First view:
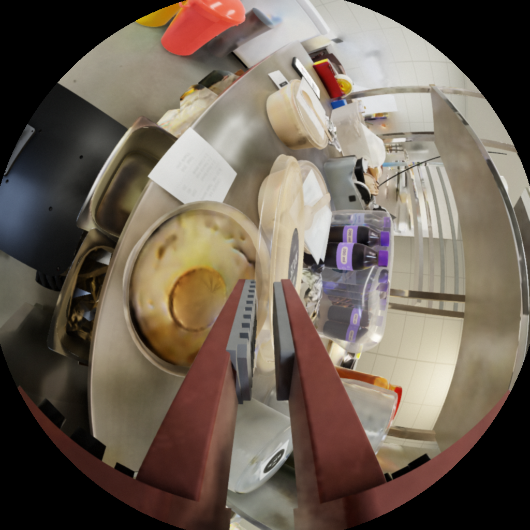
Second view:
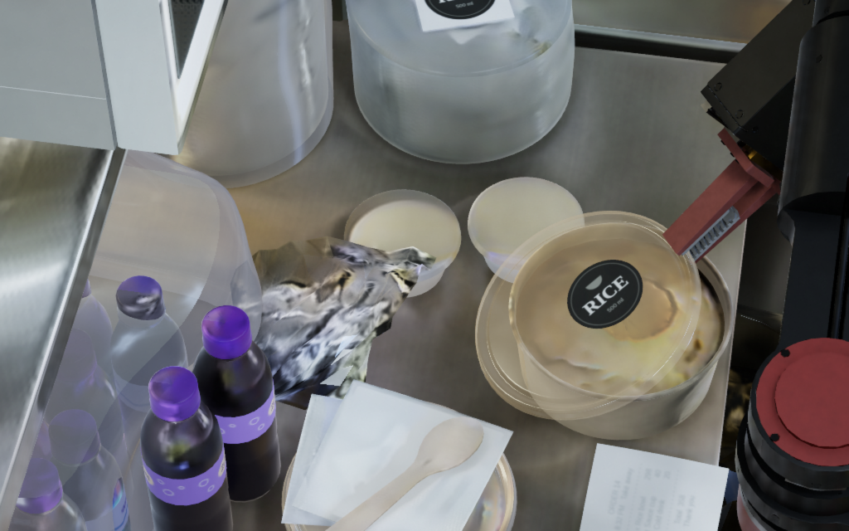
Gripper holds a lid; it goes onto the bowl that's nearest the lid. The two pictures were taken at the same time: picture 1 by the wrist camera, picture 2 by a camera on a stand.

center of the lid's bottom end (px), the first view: (287, 259)
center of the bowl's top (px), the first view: (218, 295)
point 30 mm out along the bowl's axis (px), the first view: (245, 303)
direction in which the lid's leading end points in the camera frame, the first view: [-0.96, -0.08, 0.27]
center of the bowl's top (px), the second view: (621, 308)
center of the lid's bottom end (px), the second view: (587, 314)
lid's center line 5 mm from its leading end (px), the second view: (584, 310)
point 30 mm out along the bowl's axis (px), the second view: (623, 279)
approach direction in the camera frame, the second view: [0.01, 0.62, 0.78]
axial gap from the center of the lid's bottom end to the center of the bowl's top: 41 mm
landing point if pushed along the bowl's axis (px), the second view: (584, 353)
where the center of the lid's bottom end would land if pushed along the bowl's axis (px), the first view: (247, 256)

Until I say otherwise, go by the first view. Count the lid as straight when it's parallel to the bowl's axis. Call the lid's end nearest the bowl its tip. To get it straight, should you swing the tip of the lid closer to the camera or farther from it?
farther

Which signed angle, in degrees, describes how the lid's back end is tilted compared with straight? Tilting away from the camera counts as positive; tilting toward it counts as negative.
+23°

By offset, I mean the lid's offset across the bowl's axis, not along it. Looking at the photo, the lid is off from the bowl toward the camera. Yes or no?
No

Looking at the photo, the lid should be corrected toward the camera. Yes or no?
Yes

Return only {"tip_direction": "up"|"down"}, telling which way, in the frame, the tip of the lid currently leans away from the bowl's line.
{"tip_direction": "down"}

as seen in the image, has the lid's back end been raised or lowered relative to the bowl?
it's been raised.

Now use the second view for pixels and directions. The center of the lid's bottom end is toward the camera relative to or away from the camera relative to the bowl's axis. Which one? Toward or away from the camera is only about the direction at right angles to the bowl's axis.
toward

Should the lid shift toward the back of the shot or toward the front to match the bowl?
Toward the back

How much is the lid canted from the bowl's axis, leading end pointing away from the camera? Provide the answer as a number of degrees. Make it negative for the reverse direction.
6

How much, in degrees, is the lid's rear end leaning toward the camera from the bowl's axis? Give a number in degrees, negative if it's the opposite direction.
6
